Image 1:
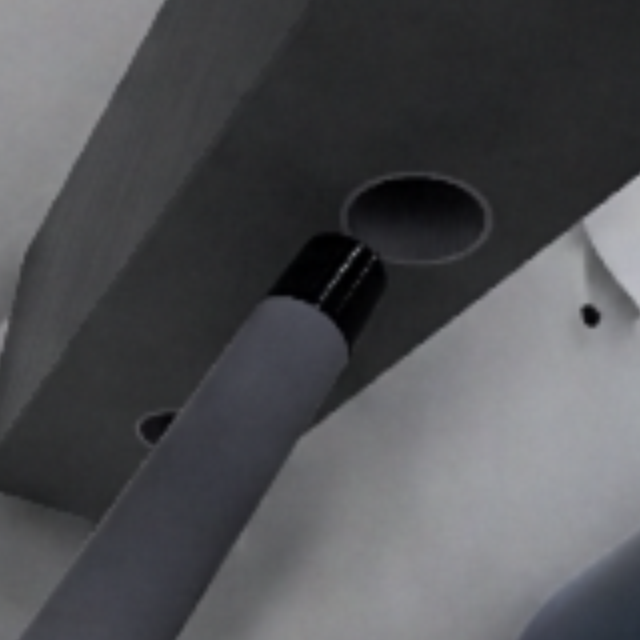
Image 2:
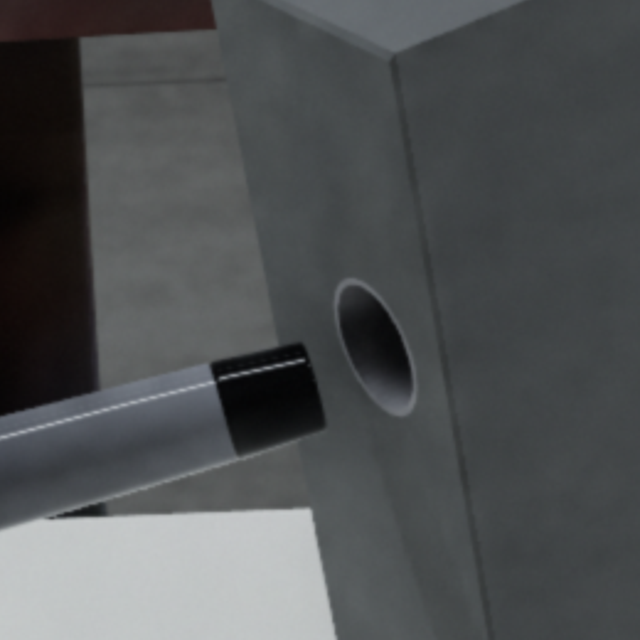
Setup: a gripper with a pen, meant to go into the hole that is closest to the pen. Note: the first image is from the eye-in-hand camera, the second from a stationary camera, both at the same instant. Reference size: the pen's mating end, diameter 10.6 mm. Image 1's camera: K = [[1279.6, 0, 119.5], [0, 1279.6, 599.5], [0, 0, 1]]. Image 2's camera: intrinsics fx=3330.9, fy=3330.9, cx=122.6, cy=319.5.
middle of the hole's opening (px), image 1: (415, 221)
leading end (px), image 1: (347, 265)
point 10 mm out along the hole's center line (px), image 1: (404, 312)
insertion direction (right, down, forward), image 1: [0.17, -0.93, 0.32]
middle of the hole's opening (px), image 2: (375, 347)
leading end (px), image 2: (318, 385)
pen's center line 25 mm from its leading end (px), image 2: (65, 455)
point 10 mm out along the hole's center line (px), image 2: (285, 387)
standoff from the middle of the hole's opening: 4.4 mm
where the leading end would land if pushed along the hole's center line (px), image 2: (356, 367)
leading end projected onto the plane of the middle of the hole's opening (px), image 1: (353, 226)
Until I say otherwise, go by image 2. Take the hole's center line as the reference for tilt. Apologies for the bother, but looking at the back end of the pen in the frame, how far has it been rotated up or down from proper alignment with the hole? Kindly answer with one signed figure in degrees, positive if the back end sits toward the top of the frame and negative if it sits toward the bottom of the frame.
+8°
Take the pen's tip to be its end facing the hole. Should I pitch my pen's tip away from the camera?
Yes.
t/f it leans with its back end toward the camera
false
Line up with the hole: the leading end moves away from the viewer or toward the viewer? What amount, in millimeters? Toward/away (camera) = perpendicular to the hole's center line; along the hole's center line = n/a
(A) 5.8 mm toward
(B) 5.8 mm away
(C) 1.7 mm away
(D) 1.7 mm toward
A
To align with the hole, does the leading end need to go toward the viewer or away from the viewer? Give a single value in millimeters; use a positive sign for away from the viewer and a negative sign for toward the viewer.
-5.8
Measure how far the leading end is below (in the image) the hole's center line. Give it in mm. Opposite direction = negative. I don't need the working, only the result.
1.1
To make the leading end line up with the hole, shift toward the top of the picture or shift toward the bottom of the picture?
up
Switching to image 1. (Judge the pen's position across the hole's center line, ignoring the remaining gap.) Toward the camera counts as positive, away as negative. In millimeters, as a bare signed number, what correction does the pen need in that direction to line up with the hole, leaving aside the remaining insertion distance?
1.5
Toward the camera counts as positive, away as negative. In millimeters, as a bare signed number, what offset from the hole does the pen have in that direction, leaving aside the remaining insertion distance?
-1.5
